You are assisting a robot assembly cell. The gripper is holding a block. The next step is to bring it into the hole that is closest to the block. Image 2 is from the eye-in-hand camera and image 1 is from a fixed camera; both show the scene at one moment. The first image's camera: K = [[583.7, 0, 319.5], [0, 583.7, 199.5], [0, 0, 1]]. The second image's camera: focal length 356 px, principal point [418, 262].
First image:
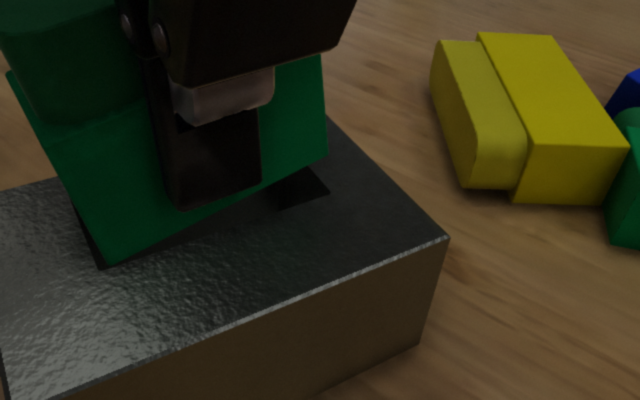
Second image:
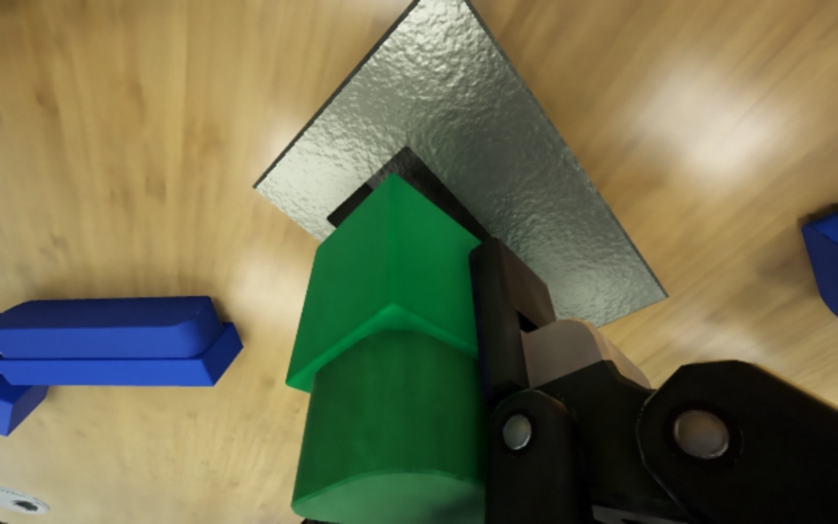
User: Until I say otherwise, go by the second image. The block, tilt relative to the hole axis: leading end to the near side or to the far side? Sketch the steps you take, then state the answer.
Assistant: If it were straight, the block would be seen about 39° from end-on
It's seen about 46° from end-on
Its back end leans 46 - 39 = 7° to the far side, so its leading end points to the near side
Answer: Near side

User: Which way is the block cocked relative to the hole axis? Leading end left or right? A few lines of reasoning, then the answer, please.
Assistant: Leading end at [440, 273]
50 mm back along its center line: [465, 464]
If it were straight, that would be at [432, 452]
The difference has a component of 34.0 px right
At about 5.52 px/mm, that's 34.0 / 5.52 = 6.2 mm
Its back end leans asin(6.2 / 50) = 7° that way, so its leading end points left
Answer: Left

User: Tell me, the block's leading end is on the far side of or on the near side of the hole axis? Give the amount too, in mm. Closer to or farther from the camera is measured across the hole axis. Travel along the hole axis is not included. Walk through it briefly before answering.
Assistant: The second image: leading end at [440, 273], hole at [441, 259]
The first image: leading end at [200, 172], hole at [202, 192]
Let g be the gap along the axis, d the offset away from the second image's camera, and s the offset to the right in the second image
s ≈ -0.2 mm
In the second image it looks 4.0 mm out along the axis: 0.6 g + 0.8 d = 4.0
In the first image it looks 0.2 mm across the axis (right is positive): -0.91 d - 0.41 s = 0.2
Solving: g = 6.8 mm, d = -0.1 mm
Answer: Near side, 0.1 mm

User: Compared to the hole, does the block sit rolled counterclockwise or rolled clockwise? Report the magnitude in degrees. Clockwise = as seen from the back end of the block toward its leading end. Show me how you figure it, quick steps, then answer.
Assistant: Across its leading end, its midline runs from [403, 300] to [482, 242]
Matched to the hole, that would run from [401, 298] to [484, 244]
So it's rolled about 4° counterclockwise
Answer: Counterclockwise, 4°

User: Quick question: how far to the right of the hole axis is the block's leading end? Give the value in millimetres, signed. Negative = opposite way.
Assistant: -0.2

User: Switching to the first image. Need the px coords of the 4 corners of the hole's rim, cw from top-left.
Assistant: [66, 191], [278, 132], [332, 193], [98, 272]

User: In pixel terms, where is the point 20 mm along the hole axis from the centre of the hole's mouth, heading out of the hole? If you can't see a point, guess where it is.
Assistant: [196, 132]

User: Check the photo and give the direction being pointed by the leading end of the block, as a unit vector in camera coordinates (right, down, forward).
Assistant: [0.07, 0.68, 0.73]

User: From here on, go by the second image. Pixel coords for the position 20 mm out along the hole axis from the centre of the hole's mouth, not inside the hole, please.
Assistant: [439, 306]

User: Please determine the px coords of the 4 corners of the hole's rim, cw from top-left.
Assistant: [324, 218], [406, 144], [546, 295], [465, 337]

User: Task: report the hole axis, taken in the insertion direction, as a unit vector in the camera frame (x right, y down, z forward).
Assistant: [0.07, -0.61, 0.79]

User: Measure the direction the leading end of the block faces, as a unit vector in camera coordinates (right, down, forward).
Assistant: [-0.05, -0.69, 0.72]

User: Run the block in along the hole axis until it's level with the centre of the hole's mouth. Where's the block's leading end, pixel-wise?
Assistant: [440, 259]

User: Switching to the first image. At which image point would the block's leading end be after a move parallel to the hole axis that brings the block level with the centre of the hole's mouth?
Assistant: [202, 191]

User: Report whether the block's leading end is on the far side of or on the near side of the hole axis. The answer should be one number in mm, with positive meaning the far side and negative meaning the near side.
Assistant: +0.2

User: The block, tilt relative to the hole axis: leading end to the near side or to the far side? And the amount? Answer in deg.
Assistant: Far side, 4°
